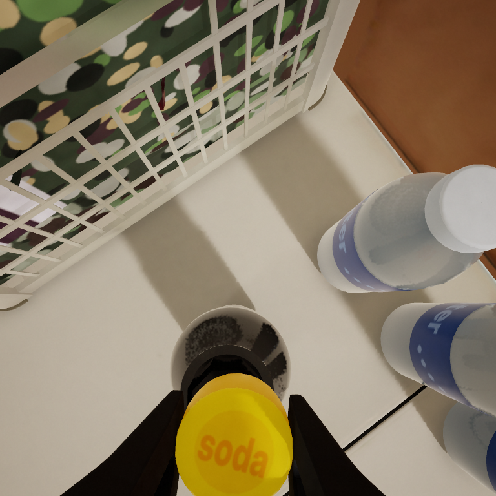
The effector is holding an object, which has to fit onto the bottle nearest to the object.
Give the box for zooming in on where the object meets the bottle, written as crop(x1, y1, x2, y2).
crop(100, 266, 330, 496)
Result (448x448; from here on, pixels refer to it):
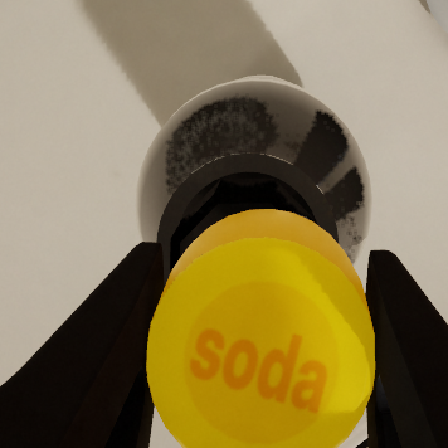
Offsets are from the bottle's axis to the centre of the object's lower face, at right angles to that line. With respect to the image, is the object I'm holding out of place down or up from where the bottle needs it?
down
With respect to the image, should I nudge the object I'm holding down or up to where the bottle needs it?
up
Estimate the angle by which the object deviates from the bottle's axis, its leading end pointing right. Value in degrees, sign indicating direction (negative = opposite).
0.7
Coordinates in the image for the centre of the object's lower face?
(264, 308)
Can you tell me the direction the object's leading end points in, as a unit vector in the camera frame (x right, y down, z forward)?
[-0.01, 0.11, 0.99]
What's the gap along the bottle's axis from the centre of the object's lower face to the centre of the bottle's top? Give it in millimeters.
Hard to tell when looking along the axis: roughly 0 to 13 mm. A side view would help.
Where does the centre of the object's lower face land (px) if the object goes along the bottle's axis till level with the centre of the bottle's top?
(264, 303)
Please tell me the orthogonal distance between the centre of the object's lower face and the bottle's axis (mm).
5.6
